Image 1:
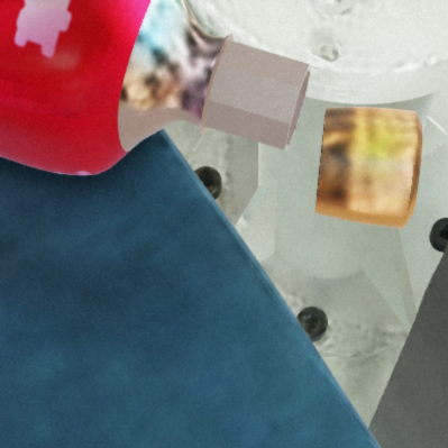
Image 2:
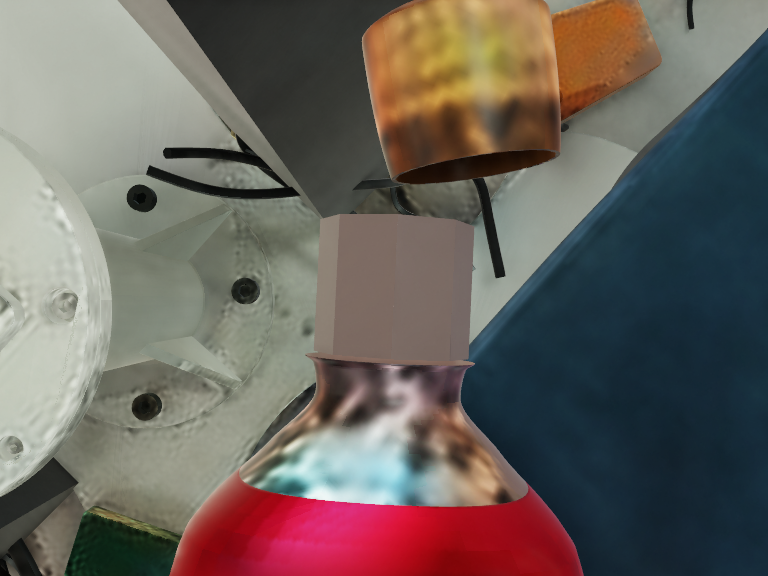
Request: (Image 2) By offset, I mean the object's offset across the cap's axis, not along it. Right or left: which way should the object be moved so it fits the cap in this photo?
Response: right
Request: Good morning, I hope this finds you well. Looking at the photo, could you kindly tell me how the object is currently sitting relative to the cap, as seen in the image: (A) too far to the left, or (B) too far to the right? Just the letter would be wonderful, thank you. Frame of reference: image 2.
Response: A
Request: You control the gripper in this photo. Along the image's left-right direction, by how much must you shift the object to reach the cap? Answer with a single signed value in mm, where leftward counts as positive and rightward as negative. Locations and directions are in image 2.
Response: -14 mm
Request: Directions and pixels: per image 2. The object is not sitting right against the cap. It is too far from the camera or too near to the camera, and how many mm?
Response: Too near to the camera, by 2 mm.
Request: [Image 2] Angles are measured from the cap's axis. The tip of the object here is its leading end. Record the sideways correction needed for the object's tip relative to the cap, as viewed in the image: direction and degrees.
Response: Left, 11°
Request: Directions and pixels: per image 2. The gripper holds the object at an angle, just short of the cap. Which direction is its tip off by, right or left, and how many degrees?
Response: Right, 11 degrees
